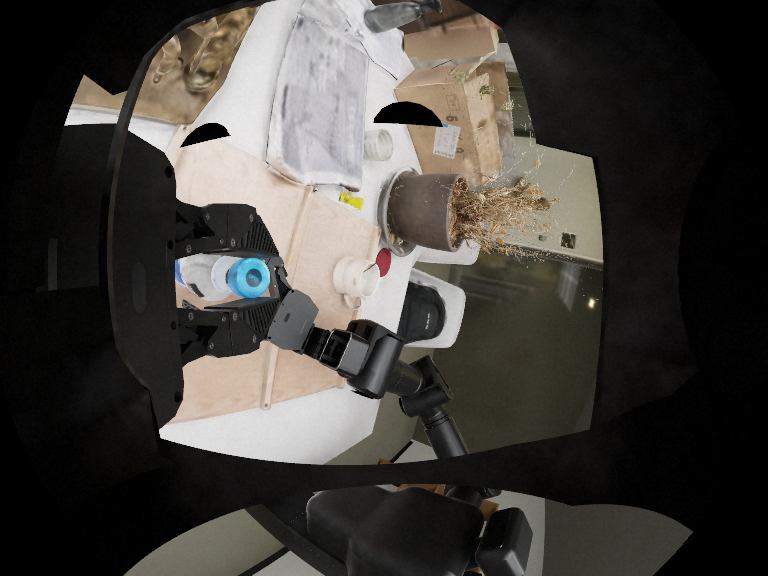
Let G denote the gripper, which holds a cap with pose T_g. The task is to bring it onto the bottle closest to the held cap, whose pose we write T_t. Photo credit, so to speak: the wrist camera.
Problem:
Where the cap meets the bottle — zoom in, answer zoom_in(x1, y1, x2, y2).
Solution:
zoom_in(190, 210, 290, 310)
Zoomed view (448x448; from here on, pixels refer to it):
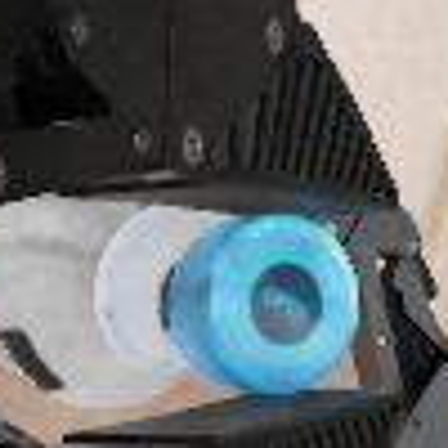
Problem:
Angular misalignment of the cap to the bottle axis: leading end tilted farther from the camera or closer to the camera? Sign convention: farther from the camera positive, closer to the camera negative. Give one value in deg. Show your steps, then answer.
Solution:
If it were straight, the cap would be seen about 33° from end-on
It's seen about 24° from end-on
Its tail end leans 33 - 24 = 9° closer to the camera, so its leading end points farther from the camera
Final answer: 9
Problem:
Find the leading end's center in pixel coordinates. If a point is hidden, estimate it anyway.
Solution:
(245, 304)
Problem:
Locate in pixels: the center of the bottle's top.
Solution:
(208, 301)
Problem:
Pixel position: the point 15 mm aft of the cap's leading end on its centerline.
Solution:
(281, 304)
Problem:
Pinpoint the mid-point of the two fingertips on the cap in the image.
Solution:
(329, 302)
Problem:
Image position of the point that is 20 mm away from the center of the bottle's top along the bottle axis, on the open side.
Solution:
(261, 321)
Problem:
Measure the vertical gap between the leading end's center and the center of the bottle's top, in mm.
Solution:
13.8 mm
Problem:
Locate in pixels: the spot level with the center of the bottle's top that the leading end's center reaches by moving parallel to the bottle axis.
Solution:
(209, 291)
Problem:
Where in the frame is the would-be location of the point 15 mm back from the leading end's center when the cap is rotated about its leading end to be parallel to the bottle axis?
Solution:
(289, 320)
